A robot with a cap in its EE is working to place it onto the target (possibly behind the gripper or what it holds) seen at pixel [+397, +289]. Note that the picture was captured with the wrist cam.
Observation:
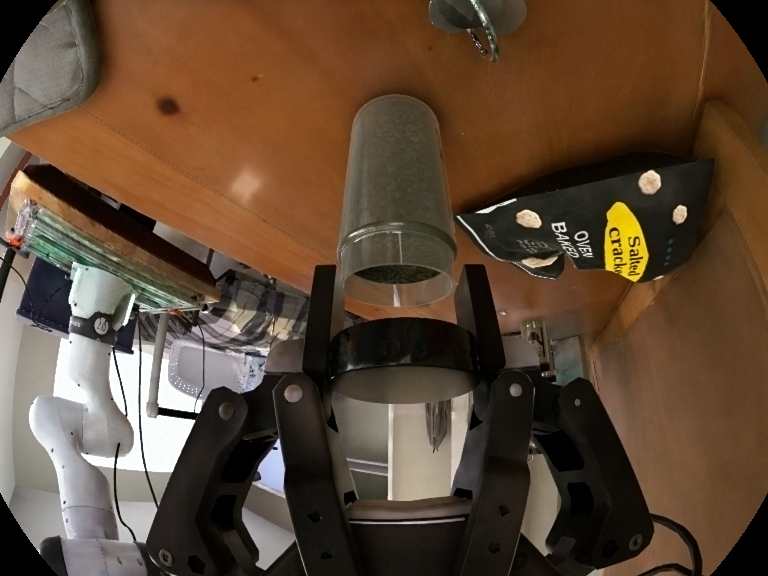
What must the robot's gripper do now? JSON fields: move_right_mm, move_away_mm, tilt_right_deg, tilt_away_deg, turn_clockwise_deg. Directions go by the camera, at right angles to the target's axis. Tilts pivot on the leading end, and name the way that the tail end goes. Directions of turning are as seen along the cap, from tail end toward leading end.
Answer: {"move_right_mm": -1.9, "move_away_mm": 5.4, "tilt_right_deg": 0, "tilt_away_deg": 11, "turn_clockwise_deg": 0}

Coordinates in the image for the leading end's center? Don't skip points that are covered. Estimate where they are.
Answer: [403, 350]

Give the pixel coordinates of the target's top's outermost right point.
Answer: [455, 288]

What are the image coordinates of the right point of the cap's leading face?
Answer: [475, 348]

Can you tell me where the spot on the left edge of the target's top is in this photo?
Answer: [339, 289]

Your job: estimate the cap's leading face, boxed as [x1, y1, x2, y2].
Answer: [330, 316, 476, 372]

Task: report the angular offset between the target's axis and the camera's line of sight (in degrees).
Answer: 67.9°

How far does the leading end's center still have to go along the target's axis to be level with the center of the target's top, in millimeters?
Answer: 22.5 mm

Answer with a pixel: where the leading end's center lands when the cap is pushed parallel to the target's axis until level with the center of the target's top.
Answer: [402, 282]
